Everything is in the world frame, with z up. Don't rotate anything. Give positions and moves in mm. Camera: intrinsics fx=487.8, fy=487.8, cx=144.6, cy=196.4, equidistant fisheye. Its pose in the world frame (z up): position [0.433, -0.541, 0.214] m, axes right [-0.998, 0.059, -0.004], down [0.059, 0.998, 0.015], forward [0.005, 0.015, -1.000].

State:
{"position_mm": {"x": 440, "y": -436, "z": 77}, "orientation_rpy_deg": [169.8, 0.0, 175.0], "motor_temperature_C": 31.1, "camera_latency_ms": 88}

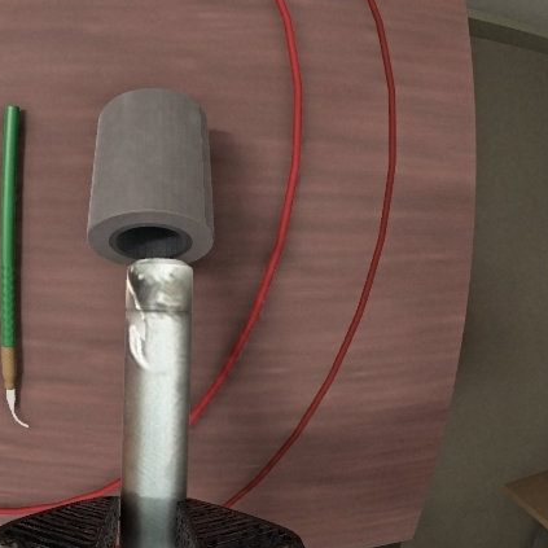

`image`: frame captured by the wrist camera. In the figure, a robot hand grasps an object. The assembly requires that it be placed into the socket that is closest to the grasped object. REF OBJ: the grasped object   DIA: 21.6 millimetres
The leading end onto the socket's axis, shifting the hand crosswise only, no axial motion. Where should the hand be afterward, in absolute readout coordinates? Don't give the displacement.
{"x": 443, "y": -439, "z": 81}

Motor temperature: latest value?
31.1 C
